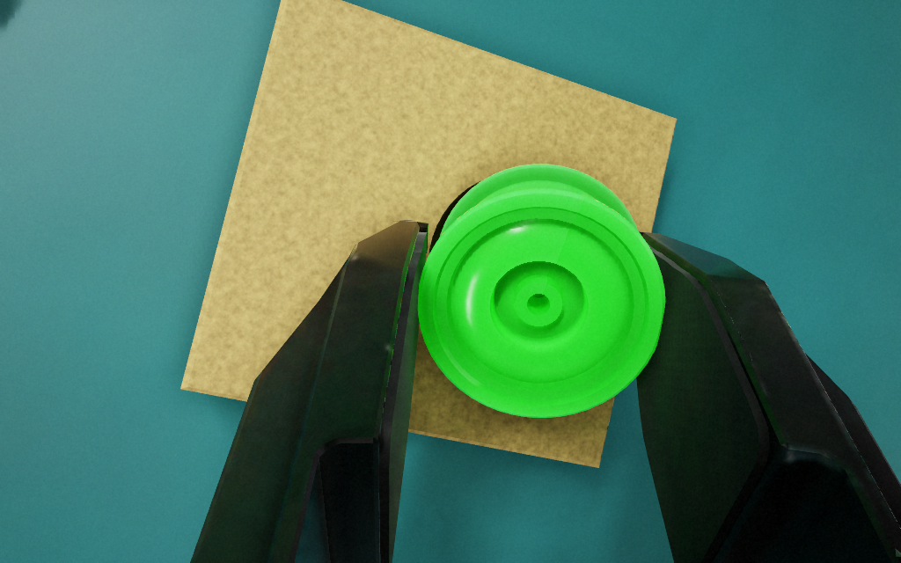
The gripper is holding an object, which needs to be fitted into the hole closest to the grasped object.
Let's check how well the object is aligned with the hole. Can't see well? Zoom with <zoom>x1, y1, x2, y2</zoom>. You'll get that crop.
<zoom>340, 40, 700, 400</zoom>
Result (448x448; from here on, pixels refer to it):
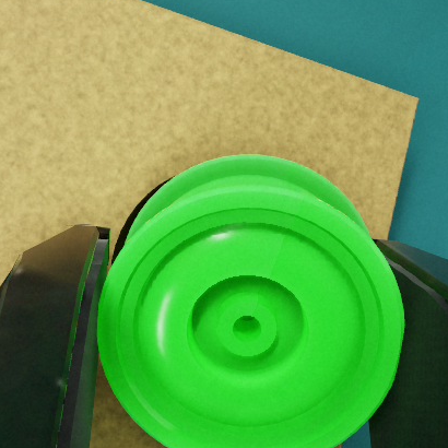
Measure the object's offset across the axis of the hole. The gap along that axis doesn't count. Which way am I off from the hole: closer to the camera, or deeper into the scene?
Closer to the camera.
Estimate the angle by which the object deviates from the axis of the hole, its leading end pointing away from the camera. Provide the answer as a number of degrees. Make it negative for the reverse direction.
23
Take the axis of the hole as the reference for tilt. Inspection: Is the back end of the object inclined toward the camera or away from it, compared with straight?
The back end is inclined 23° toward the camera.
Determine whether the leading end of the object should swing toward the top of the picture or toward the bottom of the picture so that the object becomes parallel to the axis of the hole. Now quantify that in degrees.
18° down
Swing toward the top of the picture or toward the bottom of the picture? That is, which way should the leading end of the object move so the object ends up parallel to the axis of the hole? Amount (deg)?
18° down
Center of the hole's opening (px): (222, 282)
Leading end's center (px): (245, 280)
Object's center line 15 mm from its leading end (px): (246, 320)
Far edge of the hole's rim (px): (327, 278)
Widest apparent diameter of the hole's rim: 232 px
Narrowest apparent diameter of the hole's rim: 216 px
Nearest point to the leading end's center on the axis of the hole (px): (256, 280)
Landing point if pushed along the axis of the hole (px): (212, 281)
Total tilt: 29°
